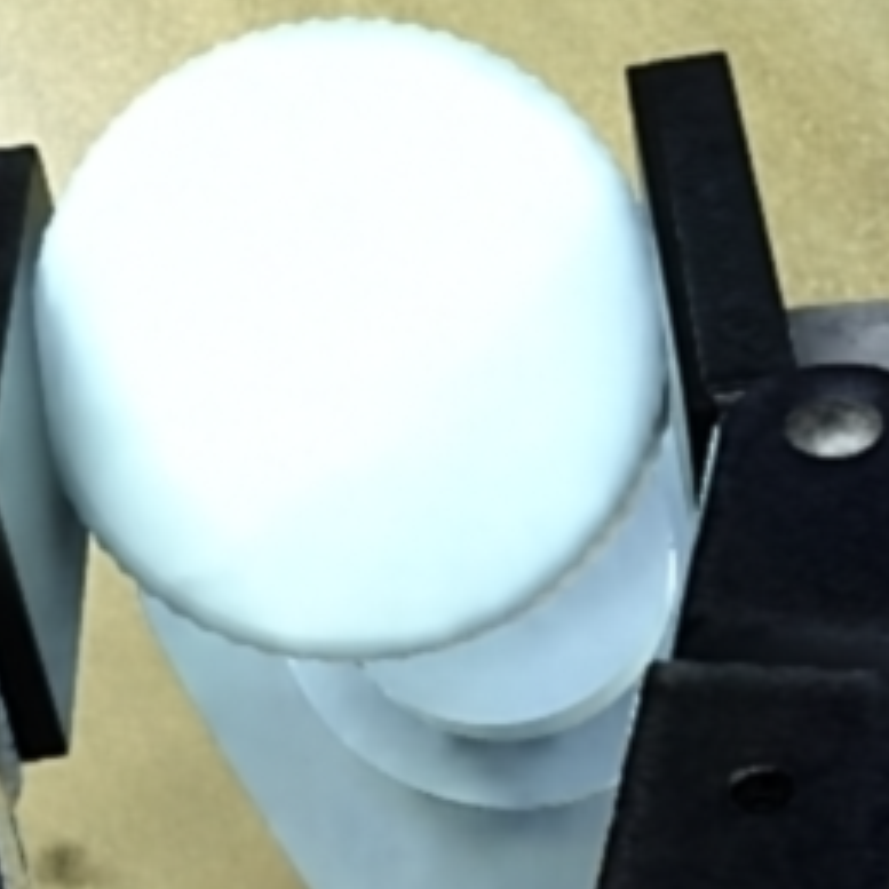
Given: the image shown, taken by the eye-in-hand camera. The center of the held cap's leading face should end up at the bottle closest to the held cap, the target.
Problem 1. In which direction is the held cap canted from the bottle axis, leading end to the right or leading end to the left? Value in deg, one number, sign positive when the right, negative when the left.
-1
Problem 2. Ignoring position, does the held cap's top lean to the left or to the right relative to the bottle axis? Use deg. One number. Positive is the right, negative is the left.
1
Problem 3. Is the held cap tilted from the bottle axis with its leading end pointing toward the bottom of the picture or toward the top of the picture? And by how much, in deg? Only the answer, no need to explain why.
up, 11 degrees
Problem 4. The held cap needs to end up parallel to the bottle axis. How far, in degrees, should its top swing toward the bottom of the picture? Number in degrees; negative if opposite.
-11
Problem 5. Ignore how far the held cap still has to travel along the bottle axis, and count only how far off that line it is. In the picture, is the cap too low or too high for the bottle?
It's too high in the picture.
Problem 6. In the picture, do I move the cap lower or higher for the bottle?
Move it lower in the picture.
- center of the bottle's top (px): (489, 543)
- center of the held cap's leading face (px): (374, 353)
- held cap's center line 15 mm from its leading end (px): (348, 341)
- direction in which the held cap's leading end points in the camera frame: [0.20, 0.10, 0.97]
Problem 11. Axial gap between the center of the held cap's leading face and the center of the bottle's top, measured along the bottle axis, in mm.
Hard to tell when looking along the axis: probably 16 to 40 mm. A side view would help.
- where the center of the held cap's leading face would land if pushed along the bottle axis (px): (428, 453)
